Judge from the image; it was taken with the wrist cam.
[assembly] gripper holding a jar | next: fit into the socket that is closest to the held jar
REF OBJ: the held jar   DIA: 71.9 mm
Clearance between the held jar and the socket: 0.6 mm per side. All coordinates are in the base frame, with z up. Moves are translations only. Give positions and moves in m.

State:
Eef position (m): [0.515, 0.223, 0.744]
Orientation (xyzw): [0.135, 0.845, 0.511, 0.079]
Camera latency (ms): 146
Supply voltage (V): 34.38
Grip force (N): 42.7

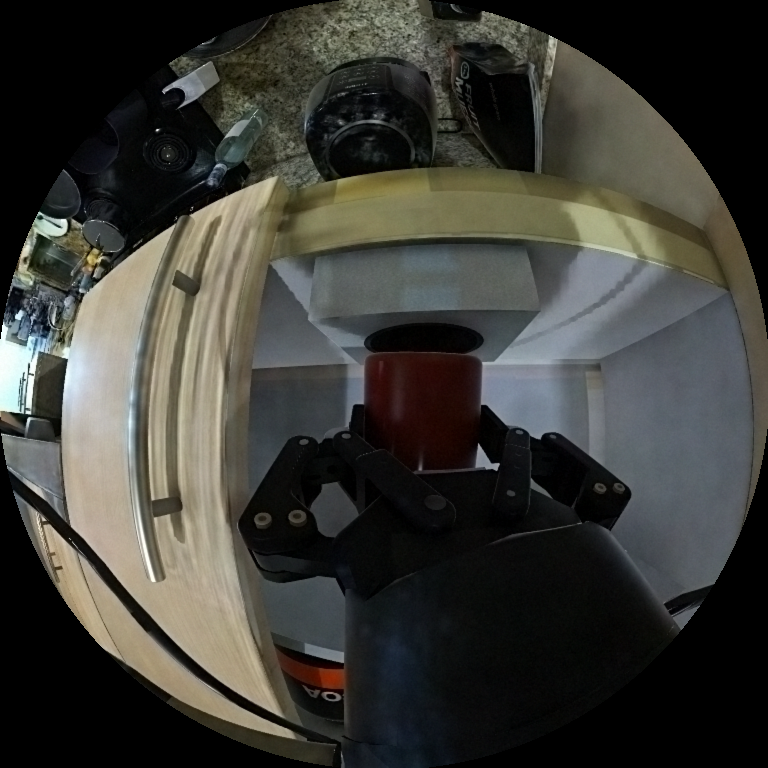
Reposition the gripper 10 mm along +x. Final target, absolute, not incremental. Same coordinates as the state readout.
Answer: [0.525, 0.223, 0.744]
